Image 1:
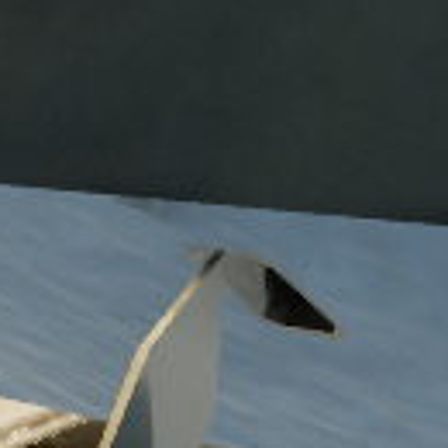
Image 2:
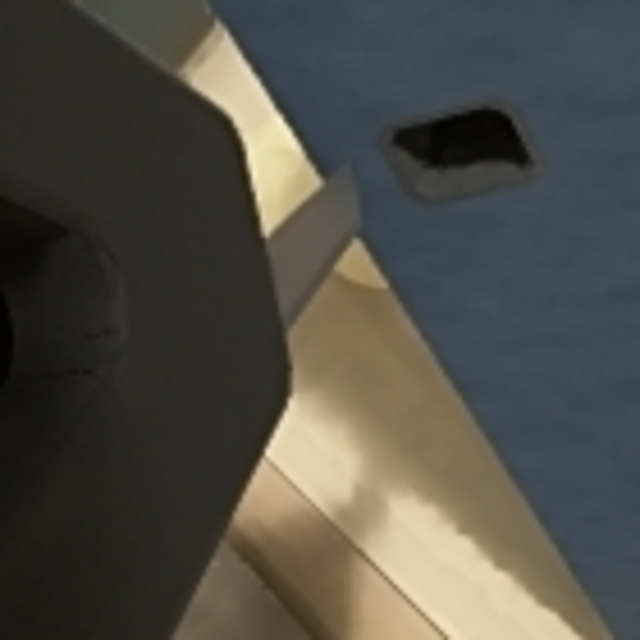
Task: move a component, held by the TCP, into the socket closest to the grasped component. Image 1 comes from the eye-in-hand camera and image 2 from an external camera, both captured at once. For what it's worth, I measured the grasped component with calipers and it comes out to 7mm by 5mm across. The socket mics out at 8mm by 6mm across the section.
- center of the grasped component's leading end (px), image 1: (221, 252)
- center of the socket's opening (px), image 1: (267, 293)
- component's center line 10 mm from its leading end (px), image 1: (160, 408)
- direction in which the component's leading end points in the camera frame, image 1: [0.35, -0.80, 0.49]
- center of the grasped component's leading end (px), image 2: (355, 162)
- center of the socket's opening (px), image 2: (460, 154)
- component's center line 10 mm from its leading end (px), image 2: (296, 250)
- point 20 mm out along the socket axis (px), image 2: (407, 408)
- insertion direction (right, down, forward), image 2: [0.22, -0.69, 0.69]
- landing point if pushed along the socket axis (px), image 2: (358, 152)
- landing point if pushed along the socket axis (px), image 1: (228, 237)
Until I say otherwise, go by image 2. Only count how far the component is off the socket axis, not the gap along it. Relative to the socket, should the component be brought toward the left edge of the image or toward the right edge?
It should be brought toward the right edge.
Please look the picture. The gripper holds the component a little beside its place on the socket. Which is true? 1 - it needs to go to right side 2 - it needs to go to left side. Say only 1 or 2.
1
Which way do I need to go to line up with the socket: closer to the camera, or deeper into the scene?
Closer to the camera.
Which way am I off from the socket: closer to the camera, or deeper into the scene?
Deeper into the scene.
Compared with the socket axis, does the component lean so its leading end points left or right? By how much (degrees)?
right, 10.3 degrees
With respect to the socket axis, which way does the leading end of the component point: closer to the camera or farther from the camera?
farther
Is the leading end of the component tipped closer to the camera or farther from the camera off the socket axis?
farther
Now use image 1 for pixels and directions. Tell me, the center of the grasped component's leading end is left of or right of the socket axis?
left
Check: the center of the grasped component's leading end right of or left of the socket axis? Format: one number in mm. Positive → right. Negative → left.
-3
